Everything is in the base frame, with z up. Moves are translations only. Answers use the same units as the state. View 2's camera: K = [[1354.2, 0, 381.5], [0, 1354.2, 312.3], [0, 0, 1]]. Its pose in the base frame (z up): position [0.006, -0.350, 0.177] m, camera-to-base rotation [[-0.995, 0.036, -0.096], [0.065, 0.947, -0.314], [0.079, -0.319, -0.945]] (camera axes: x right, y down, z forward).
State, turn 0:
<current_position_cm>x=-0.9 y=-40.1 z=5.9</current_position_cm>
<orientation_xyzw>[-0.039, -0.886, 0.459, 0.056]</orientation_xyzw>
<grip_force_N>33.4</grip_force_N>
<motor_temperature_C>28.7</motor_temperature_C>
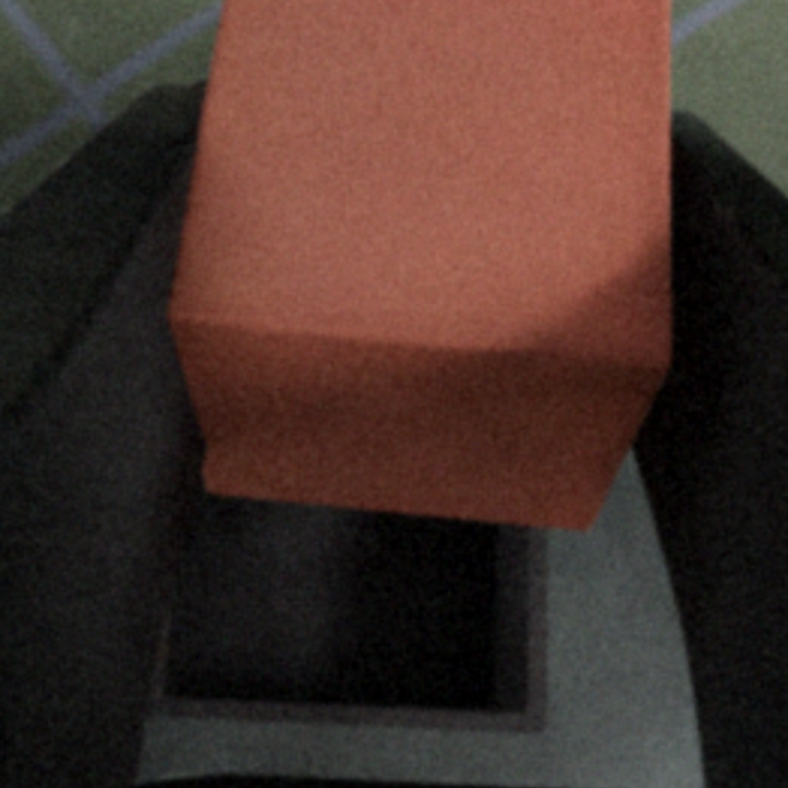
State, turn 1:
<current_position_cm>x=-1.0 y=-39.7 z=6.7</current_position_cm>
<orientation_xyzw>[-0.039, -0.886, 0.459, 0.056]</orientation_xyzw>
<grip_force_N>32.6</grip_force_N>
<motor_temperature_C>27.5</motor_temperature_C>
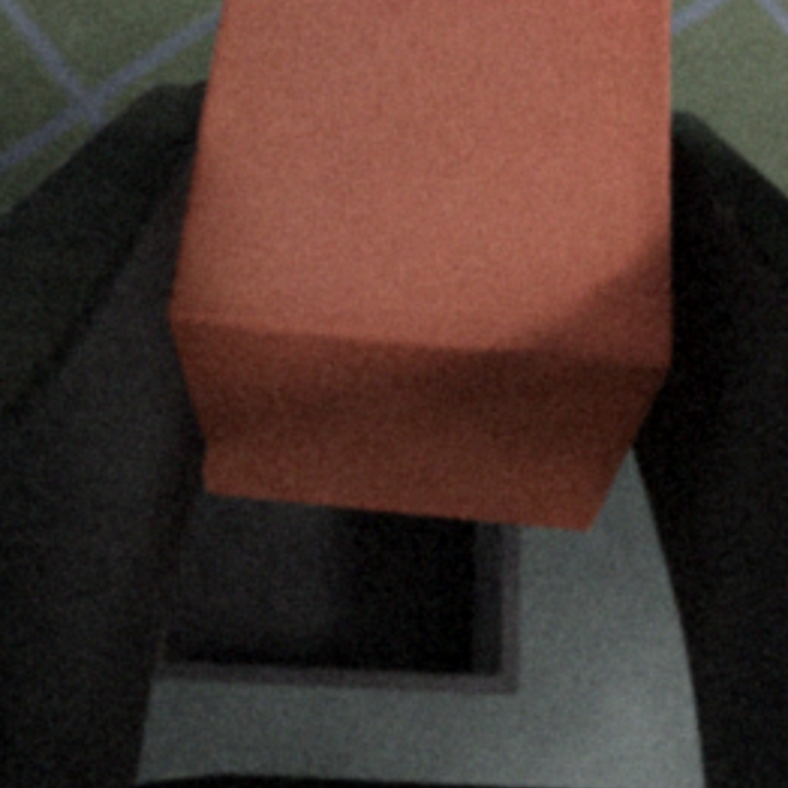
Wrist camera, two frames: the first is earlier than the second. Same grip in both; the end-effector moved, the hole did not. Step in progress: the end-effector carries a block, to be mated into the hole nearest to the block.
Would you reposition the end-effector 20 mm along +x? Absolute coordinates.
x=1.0 y=-39.7 z=6.7
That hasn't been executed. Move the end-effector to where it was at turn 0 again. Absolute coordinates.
x=-0.9 y=-40.1 z=5.9
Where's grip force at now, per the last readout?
32.6 N
